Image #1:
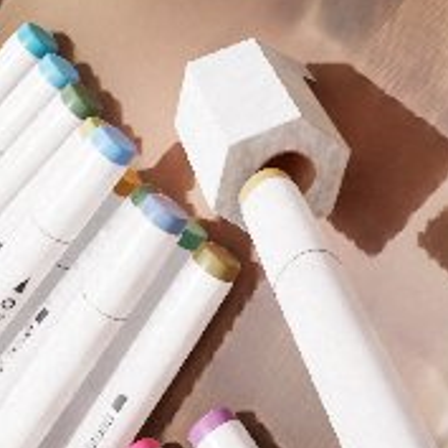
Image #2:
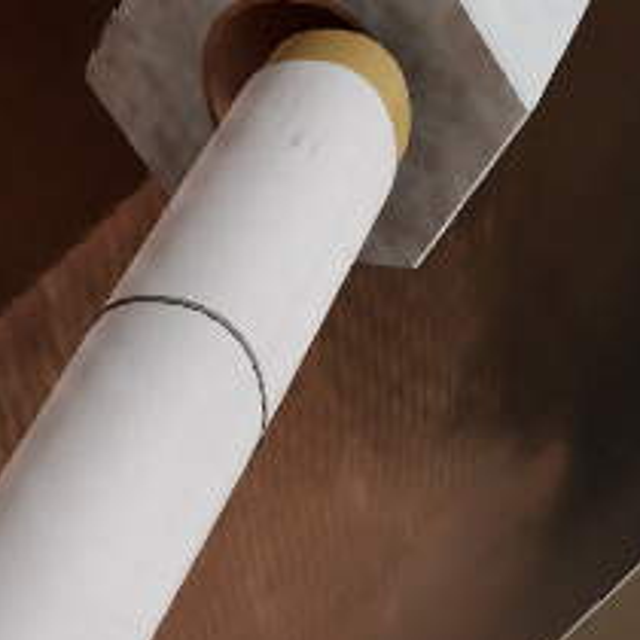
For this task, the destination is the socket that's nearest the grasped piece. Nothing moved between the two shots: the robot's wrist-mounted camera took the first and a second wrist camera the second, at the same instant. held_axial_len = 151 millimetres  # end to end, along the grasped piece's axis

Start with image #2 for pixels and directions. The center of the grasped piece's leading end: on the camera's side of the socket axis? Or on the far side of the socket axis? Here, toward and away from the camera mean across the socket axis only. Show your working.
Image #2: leading end at (339, 102), socket at (296, 93)
Image #1: leading end at (264, 190), socket at (282, 180)
Let g be the gap along the axis, d the offset away from image #2's camera, and s the offset to the right in image #2
s ≈ 3.5 mm
In image #2 it looks -1.1 mm out along the axis: 0.64 g + 0.77 d - 0.01 s = -1.1
In image #1 it looks -5.1 mm across the axis (right is positive): 1.0 d + 0.1 s = -5.1
Solving: g = 4.9 mm, d = -5.4 mm
Final answer: Camera's side

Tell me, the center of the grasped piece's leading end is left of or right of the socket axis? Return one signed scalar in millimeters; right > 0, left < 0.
3.5
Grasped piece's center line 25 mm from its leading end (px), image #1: (293, 248)
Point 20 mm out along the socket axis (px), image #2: (209, 241)
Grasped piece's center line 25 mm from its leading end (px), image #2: (228, 293)
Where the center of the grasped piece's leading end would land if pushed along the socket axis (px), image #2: (359, 65)
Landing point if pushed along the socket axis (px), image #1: (259, 179)

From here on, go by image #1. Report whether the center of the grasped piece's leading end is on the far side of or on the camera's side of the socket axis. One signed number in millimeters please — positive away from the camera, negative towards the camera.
-3.9
